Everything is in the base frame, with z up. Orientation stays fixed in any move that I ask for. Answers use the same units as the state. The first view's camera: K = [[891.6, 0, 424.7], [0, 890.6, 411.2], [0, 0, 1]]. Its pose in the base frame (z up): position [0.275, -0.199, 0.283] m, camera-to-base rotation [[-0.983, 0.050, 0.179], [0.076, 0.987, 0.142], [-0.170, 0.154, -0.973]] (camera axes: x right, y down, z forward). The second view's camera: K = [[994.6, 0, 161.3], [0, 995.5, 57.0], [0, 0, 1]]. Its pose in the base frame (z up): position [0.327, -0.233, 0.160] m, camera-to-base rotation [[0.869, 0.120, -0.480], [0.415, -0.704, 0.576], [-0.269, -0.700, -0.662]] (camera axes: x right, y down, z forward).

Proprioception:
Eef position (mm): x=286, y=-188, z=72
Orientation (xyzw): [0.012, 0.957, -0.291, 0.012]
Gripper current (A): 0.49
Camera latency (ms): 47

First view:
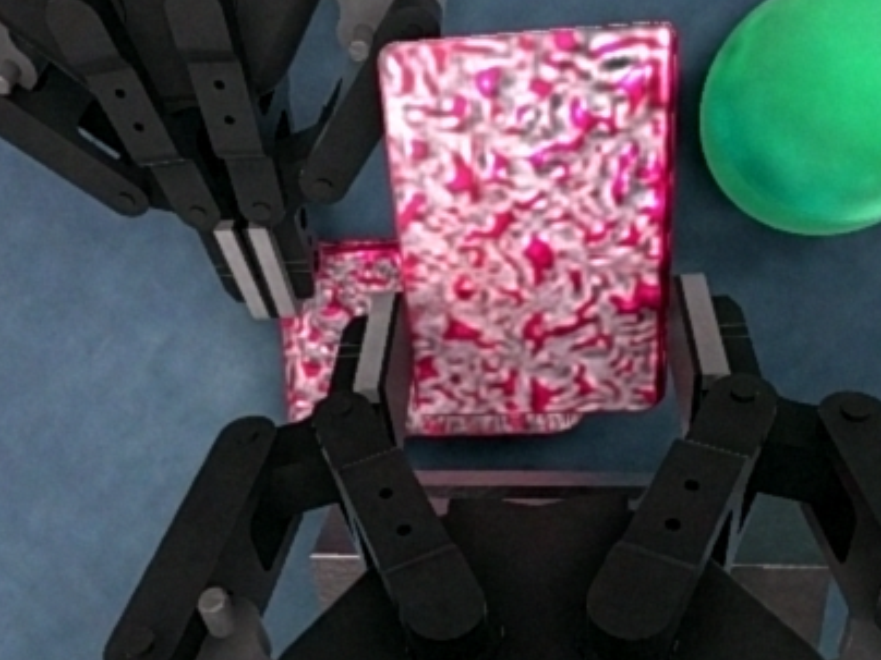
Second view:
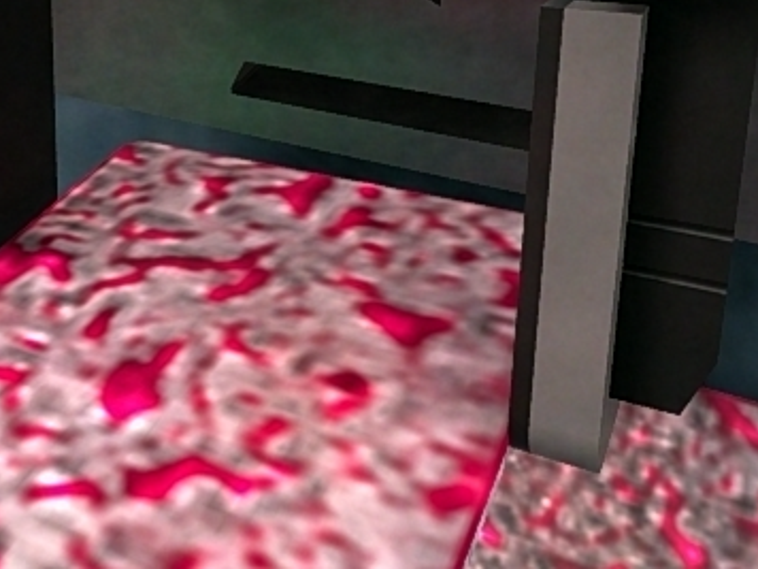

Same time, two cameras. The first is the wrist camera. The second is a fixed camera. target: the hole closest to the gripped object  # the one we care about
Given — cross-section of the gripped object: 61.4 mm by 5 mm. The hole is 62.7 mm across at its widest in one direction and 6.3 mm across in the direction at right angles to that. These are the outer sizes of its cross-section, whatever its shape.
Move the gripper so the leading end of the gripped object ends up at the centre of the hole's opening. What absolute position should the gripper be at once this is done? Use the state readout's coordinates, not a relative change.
x=291, y=-165, z=62
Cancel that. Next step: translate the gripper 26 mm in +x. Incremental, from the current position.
x=26, y=0, z=0
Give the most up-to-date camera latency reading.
47 ms
